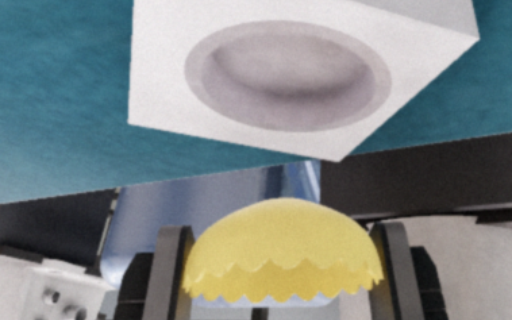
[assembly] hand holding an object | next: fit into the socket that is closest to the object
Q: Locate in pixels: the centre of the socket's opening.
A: (288, 87)

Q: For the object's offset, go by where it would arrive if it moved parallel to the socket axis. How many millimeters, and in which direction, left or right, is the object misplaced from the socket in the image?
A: 1 mm, right

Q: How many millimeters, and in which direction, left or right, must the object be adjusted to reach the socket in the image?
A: 1 mm, left

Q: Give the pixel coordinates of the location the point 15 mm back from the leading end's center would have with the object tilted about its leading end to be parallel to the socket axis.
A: (277, 267)

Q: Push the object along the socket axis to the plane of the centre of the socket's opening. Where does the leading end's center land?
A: (289, 108)

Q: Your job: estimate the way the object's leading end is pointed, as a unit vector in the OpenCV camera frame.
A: [-0.06, -0.83, 0.56]

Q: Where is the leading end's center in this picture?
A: (282, 207)

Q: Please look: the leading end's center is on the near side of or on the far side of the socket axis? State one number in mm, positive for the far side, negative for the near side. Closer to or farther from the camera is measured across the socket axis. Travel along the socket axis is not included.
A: 12

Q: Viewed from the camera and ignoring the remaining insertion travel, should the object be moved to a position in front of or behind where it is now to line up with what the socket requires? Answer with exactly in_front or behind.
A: in_front

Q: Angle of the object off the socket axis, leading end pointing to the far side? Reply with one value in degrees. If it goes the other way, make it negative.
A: 1

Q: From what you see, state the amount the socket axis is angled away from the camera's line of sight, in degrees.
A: 58

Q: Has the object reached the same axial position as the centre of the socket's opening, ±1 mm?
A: No

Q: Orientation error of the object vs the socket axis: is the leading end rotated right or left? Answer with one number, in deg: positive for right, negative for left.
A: -6

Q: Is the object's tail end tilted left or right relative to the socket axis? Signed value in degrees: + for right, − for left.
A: 6

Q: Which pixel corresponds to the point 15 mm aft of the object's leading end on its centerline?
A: (283, 267)
